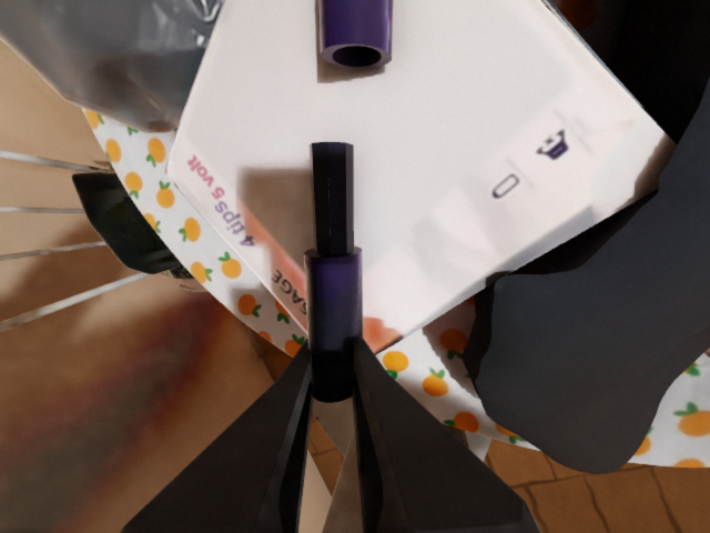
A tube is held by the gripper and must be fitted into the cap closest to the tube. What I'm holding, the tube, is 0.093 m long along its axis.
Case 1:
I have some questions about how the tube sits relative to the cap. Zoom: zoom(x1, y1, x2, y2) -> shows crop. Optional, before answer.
zoom(180, 0, 570, 390)
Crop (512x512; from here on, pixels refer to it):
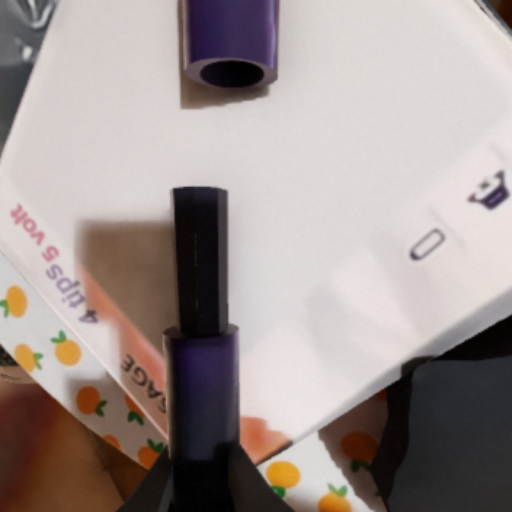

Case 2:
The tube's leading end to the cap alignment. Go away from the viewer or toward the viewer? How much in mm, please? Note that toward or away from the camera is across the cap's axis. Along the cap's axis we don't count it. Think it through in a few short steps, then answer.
Leading end at (198, 190), cap at (232, 74)
Gap along the axis ≈ 24.0 mm
Pushed straight in, it lands at (194, 64)
Its miss has a component of 9.6 px toward the viewer
Scale that way ≈ 2.08 px/mm
Offset = 9.6 / 2.08 = 4.6 mm
So: 4.6 mm away

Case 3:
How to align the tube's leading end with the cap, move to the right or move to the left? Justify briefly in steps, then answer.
Leading end at (198, 190), cap at (232, 74)
Gap along the axis ≈ 24.0 mm
Pushed straight in, it lands at (194, 64)
Its miss has a component of 37.0 px to the left
Scale that way ≈ 4.61 px/mm
Offset = 37.0 / 4.61 = 8.0 mm
So: right

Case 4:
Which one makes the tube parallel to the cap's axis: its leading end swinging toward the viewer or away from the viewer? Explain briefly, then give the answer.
Leading end at (198, 190)
50 mm back along its center line: (203, 386)
If it were straight, that would be at (204, 383)
The difference has a component of 2.5 px toward the viewer
At about 1.56 px/mm, that's 2.5 / 1.56 = 1.6 mm
Its tail end leans asin(1.6 / 50) = 2° that way, so its leading end points away from the viewer
So: toward

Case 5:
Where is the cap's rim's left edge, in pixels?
(199, 74)

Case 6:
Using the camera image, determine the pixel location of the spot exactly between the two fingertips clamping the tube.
(201, 454)

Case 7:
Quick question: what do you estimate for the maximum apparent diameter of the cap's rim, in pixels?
64

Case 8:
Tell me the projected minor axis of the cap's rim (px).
28

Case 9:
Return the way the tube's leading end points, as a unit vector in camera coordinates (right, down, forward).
[0.00, -0.95, -0.31]
